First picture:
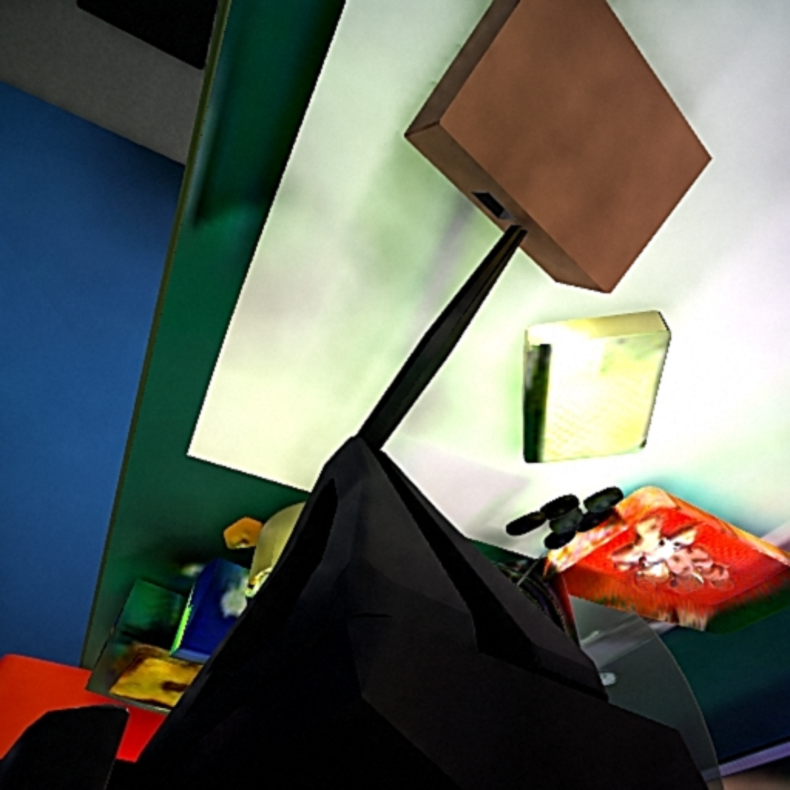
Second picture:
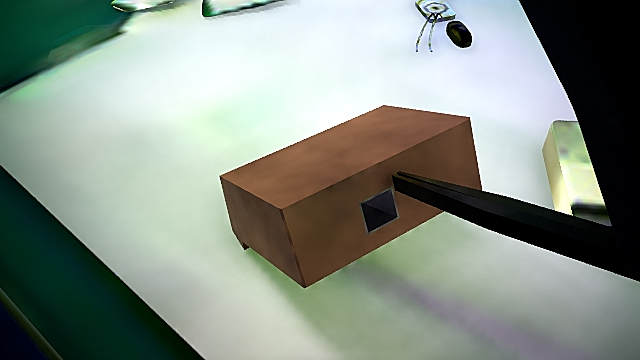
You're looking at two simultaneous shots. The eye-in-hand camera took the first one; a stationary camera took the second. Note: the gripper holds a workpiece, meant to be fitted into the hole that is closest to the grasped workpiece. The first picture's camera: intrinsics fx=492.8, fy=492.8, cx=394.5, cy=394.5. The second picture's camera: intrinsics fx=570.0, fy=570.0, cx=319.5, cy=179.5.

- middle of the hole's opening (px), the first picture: (493, 205)
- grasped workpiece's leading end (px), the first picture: (519, 227)
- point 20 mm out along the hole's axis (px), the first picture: (449, 267)
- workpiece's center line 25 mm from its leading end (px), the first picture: (463, 306)
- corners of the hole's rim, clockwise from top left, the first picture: (472, 193), (488, 192), (515, 218), (498, 218)
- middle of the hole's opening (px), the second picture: (379, 210)
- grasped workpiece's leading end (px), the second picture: (397, 180)
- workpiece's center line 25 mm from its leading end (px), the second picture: (460, 201)
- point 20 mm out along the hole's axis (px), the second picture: (425, 229)
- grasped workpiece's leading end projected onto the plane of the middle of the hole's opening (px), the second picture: (393, 179)
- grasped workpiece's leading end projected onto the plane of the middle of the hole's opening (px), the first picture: (523, 222)

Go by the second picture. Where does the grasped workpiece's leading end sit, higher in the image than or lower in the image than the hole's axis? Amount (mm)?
9.6 mm higher

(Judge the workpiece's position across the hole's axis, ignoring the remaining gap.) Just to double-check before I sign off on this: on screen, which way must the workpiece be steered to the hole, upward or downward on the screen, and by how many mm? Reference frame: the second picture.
Downward, 9.6 mm

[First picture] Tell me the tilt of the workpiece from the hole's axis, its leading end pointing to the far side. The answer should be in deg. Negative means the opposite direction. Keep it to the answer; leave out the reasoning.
-0.6
